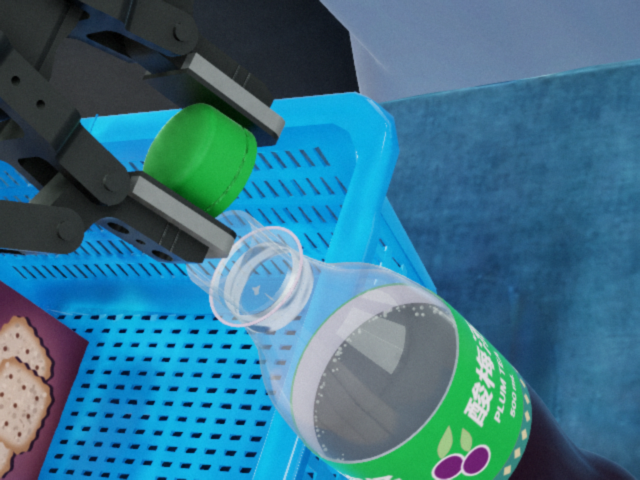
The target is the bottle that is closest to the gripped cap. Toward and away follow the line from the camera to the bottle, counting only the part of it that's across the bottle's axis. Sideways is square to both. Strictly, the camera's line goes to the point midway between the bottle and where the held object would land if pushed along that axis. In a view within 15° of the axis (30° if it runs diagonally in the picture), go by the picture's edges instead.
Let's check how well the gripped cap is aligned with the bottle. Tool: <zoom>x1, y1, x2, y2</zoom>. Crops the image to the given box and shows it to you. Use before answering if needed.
<zoom>110, 50, 410, 350</zoom>
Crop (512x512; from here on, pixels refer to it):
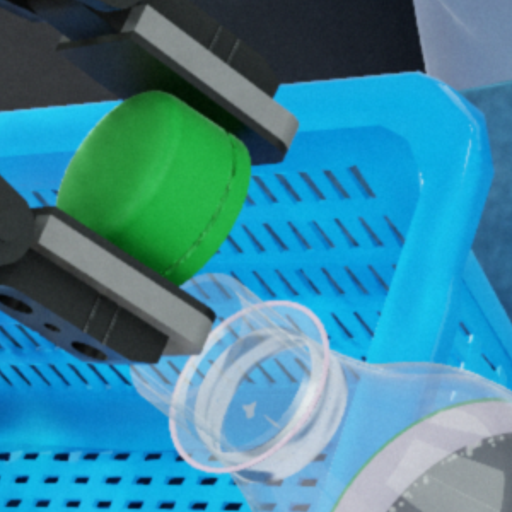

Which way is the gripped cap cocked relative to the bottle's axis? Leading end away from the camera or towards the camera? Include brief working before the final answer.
Leading end at (186, 216)
10 mm back along its center line: (142, 185)
If it were straight, that would be at (150, 185)
The difference has a component of 6.4 px away from the camera
At about 3.75 px/mm, that's 6.4 / 3.75 = 1.7 mm
Its tail end leans asin(1.7 / 10) = 10° that way, so its leading end points towards the camera
So: towards

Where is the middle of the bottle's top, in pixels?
(189, 337)

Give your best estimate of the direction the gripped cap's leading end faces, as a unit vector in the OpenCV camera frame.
[0.70, 0.48, 0.53]

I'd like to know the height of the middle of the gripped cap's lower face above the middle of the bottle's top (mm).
11.3 mm

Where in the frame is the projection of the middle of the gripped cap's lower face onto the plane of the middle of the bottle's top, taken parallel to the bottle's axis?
(227, 250)

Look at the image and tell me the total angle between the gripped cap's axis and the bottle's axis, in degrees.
11 degrees
